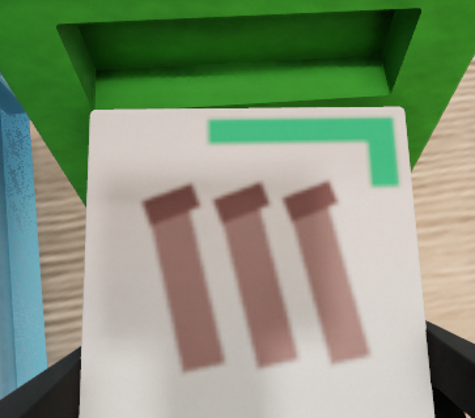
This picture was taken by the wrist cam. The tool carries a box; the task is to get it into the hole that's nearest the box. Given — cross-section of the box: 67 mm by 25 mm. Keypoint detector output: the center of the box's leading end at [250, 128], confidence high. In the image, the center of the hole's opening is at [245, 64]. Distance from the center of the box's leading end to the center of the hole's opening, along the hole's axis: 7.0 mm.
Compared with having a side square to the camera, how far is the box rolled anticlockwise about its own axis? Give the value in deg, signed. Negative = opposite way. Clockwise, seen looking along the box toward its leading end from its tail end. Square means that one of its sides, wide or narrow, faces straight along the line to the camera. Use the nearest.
-1
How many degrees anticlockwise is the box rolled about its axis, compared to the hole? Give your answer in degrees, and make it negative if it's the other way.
0
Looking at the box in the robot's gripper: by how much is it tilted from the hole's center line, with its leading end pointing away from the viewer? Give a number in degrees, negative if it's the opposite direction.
-11
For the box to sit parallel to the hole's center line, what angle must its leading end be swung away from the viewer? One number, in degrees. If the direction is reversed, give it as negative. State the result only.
+11
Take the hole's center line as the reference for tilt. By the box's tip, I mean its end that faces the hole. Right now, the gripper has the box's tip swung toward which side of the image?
Right
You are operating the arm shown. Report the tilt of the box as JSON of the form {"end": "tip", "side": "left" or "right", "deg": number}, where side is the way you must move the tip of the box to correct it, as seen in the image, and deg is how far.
{"end": "tip", "side": "left", "deg": 4}
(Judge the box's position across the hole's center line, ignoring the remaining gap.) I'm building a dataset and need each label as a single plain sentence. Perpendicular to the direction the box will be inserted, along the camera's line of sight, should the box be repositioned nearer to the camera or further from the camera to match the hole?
It should be repositioned nearer to the camera.
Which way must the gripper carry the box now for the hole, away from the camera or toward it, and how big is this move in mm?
Toward the camera, 14.3 mm.
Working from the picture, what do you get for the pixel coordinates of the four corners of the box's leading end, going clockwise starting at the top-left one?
[88, 108], [405, 105], [378, 144], [115, 148]
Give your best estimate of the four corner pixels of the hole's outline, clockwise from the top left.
[54, 24], [423, 7], [390, 95], [93, 113]
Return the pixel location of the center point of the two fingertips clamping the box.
[257, 357]
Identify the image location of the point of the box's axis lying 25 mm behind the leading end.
[253, 233]
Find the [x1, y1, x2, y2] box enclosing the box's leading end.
[88, 105, 405, 148]
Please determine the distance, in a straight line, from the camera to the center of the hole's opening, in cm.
12.6 cm
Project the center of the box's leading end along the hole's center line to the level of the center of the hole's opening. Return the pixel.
[247, 103]
